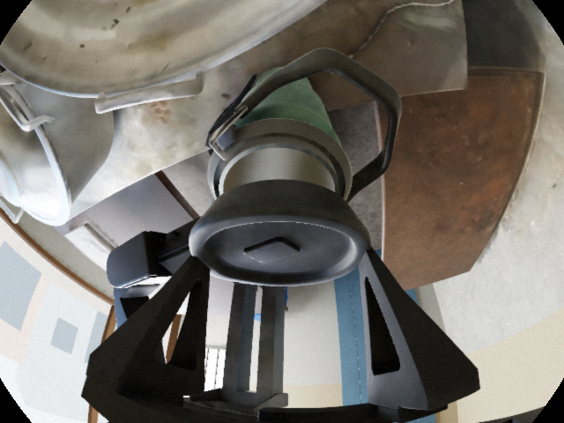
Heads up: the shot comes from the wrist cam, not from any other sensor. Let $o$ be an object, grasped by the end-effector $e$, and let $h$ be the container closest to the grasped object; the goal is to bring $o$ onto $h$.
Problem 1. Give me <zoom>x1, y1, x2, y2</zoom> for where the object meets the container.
<zoom>130, 80, 390, 340</zoom>
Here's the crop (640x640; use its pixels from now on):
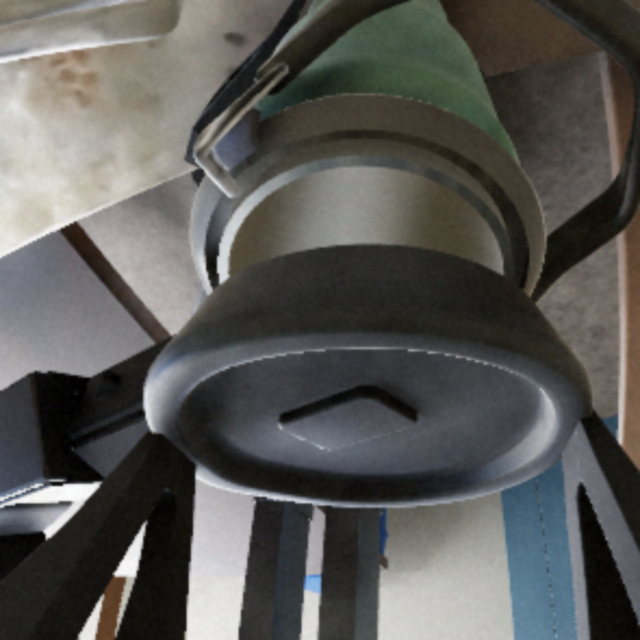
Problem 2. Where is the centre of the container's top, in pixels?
[365, 287]
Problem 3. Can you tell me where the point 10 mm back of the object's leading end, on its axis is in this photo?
[360, 406]
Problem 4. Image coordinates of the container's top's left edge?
[217, 281]
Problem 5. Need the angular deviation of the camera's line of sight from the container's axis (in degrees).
43
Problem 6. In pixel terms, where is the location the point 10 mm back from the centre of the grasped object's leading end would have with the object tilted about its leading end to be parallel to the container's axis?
[359, 403]
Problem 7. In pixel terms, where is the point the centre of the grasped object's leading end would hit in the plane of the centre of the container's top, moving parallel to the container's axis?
[364, 299]
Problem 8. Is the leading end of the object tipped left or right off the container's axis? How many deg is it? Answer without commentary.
1° left
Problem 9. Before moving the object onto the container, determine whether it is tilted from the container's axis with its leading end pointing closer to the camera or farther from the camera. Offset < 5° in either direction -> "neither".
Closer
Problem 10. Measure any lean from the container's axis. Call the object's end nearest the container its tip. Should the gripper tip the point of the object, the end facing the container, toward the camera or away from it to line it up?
Away from it
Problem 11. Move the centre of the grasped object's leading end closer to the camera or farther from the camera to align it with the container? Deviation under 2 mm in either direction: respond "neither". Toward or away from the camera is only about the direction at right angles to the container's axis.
Closer
